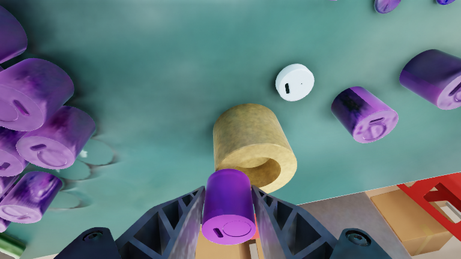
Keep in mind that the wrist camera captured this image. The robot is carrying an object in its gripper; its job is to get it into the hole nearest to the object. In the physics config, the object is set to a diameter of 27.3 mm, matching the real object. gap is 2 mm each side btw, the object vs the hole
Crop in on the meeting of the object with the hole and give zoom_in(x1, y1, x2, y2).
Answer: zoom_in(120, 49, 330, 259)
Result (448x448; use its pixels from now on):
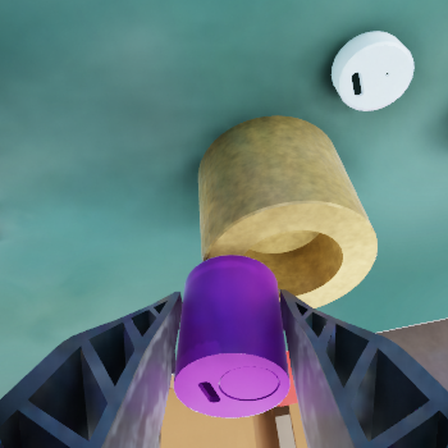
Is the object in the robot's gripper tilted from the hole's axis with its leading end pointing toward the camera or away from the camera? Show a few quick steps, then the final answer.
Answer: If it were straight, the object would be seen about 55° from end-on
It's seen about 49° from end-on
Its tail end leans 55 - 49 = 6° toward the camera, so its leading end points away from the camera
=> Away
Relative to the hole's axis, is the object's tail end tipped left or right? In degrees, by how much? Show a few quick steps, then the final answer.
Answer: Leading end at [231, 288]
30 mm back along its center line: [232, 387]
If it were straight, that would be at [242, 394]
The difference has a component of 8.2 px left
At about 4.22 px/mm, that's 8.2 / 4.22 = 1.9 mm
Its tail end leans asin(1.9 / 30) = 4° that way, so its leading end points right
=> Left, 4°
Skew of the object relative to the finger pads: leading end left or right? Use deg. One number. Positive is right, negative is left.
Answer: 0
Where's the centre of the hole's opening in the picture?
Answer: [290, 266]
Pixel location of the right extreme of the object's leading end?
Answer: [277, 282]
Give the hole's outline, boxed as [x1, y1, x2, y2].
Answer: [238, 230, 342, 297]
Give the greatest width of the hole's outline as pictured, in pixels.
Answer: 106 px
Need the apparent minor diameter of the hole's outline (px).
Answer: 65 px
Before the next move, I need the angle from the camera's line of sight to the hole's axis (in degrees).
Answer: 54°
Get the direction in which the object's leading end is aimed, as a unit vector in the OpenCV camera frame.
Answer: [-0.02, -0.55, 0.84]
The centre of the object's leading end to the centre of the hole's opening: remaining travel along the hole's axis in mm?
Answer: 2.8 mm
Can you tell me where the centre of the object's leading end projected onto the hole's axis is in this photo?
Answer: [292, 274]
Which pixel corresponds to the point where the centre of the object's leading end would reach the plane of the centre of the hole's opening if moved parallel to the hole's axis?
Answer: [230, 280]
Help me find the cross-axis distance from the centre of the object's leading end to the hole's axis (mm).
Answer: 18.5 mm
